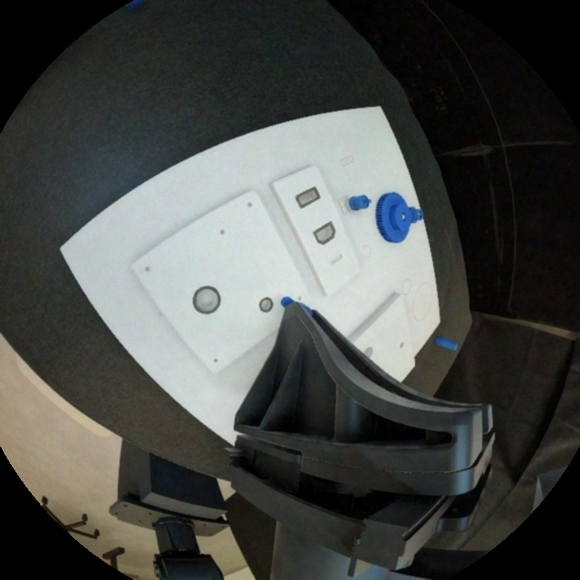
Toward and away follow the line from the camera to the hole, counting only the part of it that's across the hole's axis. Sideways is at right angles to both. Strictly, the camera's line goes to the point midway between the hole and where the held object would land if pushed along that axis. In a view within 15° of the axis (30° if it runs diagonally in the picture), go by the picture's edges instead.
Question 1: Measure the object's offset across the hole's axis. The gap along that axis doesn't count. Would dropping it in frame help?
Yes
